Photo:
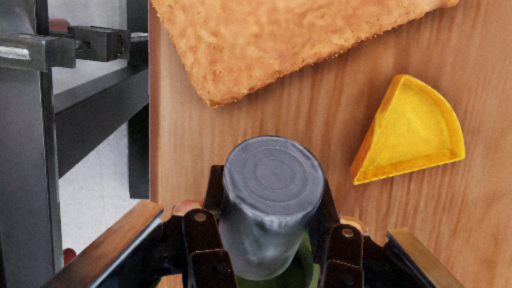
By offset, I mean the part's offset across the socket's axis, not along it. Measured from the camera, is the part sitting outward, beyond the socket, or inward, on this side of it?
Outward
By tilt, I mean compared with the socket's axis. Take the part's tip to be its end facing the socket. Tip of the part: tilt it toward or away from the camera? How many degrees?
Away, 2°
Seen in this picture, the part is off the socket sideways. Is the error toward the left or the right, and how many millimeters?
Toward the left, 11 mm
